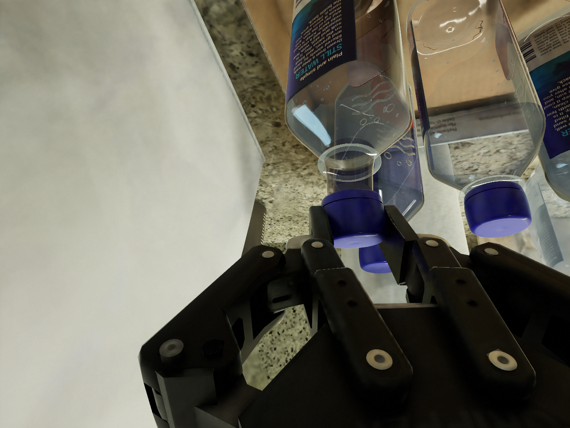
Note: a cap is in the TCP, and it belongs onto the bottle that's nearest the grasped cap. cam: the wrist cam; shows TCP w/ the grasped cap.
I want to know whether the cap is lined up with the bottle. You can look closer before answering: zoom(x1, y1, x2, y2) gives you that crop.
zoom(290, 160, 390, 260)
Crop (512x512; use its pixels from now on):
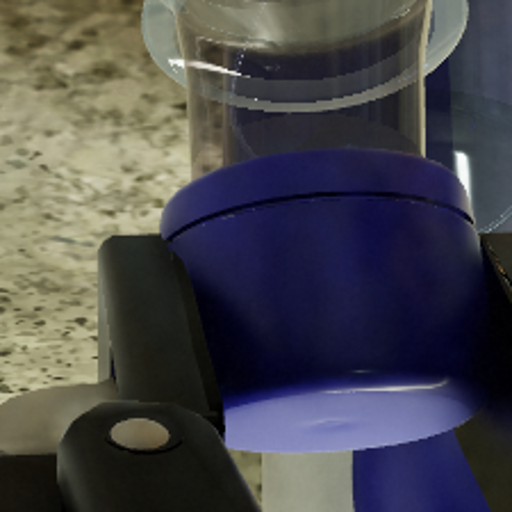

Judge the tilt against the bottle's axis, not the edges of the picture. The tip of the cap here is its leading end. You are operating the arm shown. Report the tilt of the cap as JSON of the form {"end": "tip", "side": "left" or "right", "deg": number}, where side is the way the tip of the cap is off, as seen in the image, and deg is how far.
{"end": "tip", "side": "left", "deg": 3.2}

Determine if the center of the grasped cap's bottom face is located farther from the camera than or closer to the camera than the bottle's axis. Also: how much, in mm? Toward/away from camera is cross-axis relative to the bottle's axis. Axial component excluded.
Closer, 3 mm

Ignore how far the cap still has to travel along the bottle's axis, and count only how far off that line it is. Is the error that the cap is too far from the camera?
No

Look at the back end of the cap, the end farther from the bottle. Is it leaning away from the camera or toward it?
Away

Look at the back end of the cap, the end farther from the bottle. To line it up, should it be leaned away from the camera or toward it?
Toward it

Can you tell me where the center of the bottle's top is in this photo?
[306, 176]

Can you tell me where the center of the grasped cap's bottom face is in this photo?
[310, 202]

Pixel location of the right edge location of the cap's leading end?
[466, 188]

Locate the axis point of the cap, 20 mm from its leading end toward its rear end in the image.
[328, 404]

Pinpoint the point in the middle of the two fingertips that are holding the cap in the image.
[309, 322]

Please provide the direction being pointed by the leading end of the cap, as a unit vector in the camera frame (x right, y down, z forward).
[-0.02, -0.95, 0.31]

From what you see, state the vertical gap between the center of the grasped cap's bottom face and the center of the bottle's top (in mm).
4 mm

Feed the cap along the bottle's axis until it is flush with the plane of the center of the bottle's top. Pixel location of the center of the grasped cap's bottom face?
[309, 162]
